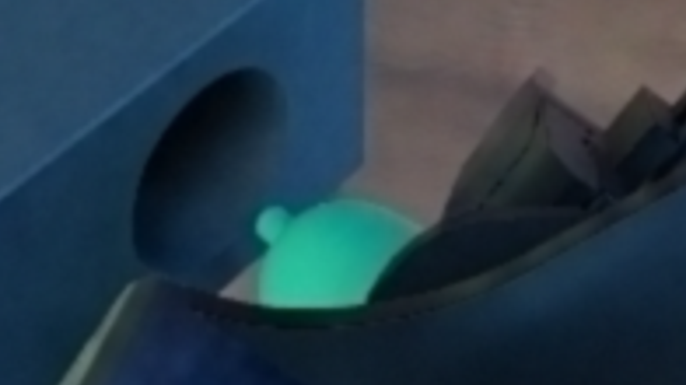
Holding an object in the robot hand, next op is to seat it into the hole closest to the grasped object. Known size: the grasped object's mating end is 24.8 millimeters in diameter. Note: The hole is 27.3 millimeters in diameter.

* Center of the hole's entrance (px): (213, 174)
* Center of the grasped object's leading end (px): (267, 218)
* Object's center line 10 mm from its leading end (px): (317, 262)
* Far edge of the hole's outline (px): (260, 203)
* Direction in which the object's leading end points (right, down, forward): [-0.64, -0.57, 0.51]
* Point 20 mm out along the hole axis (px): (344, 253)
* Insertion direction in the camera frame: [-0.78, -0.49, 0.38]
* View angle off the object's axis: 53 degrees
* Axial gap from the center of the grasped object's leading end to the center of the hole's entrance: 3.2 mm
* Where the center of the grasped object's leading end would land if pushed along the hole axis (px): (248, 206)
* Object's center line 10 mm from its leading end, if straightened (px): (329, 256)
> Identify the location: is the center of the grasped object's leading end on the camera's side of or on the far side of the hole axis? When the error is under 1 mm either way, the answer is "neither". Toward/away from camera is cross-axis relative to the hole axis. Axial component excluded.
Far side
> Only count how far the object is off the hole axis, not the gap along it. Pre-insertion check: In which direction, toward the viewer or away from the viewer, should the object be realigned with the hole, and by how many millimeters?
Toward the viewer, 11.3 mm
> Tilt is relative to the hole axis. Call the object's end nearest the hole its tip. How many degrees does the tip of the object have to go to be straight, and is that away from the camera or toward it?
9°, toward the camera
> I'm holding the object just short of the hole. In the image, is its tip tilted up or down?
Up
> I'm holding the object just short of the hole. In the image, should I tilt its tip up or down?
Down
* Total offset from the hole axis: 11.3 mm
